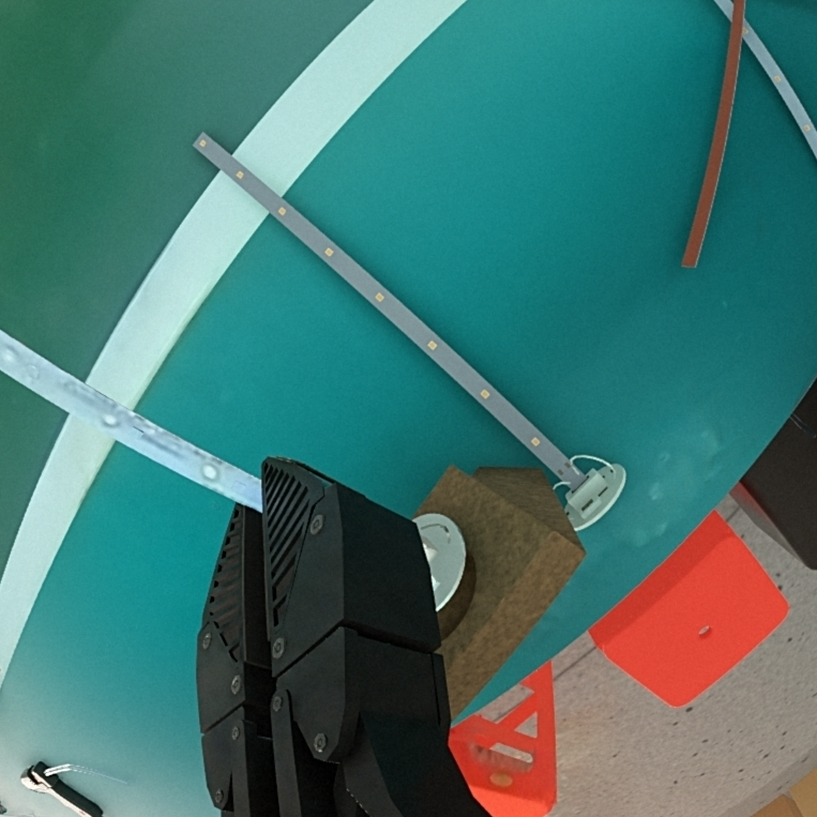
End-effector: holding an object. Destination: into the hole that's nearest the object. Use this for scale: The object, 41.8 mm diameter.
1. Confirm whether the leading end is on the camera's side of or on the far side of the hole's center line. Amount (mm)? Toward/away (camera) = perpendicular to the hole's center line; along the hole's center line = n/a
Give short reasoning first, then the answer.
Leading end at (422, 566), hole at (428, 592)
Gap along the axis ≈ 8.3 mm
Pushed straight in, it lands at (437, 574)
Its miss has a component of 0.5 px away from the camera
Scale that way ≈ 1.68 px/mm
Offset = 0.5 / 1.68 = 0.3 mm
Answer: Far side, 0.3 mm

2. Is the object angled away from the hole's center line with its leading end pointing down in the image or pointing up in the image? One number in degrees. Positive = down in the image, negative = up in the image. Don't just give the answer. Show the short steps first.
Leading end at (422, 566)
50 mm back along its center line: (315, 520)
If it were straight, that would be at (315, 507)
The difference has a component of 11.2 px down in the image
At about 3.06 px/mm, that's 11.2 / 3.06 = 3.7 mm
Its tail end leans asin(3.7 / 50) = 4° that way, so its leading end points up in the image
Answer: -4
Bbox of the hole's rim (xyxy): [386, 538, 476, 650]
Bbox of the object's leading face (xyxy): [383, 515, 466, 619]
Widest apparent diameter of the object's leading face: 110 px
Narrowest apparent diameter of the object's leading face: 76 px
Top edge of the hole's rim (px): (456, 539)
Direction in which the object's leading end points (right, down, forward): [0.71, 0.51, 0.48]
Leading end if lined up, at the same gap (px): (412, 585)
